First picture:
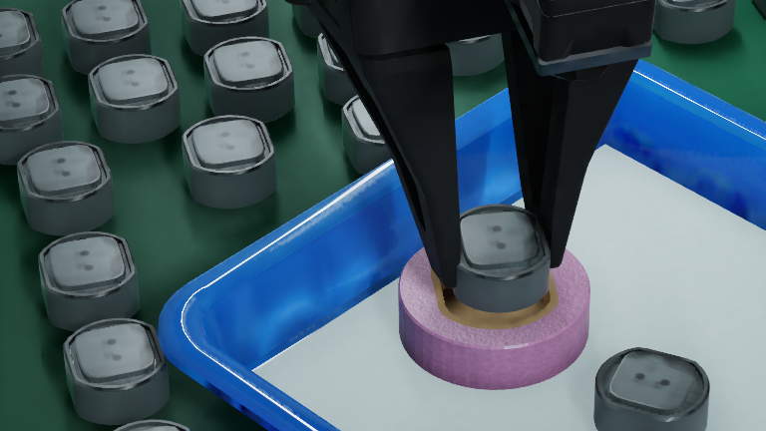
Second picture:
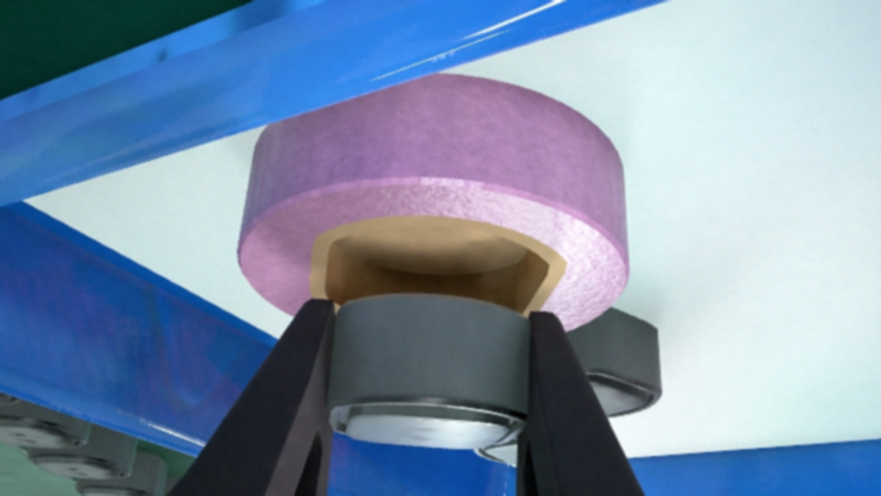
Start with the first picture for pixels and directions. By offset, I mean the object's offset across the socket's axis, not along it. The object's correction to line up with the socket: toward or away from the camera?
Away

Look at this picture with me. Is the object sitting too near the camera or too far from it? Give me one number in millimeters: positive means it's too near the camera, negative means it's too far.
+2.6 mm

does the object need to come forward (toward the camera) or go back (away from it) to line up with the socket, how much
back, 2.6 mm

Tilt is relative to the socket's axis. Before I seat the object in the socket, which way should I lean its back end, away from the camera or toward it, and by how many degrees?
Away from the camera, by 5 degrees.

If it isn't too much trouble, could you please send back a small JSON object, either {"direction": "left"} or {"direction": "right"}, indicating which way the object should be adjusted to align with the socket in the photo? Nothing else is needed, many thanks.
{"direction": "left"}

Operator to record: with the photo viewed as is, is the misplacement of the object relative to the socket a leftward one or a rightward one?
Rightward

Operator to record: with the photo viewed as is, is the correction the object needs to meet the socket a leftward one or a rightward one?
Leftward
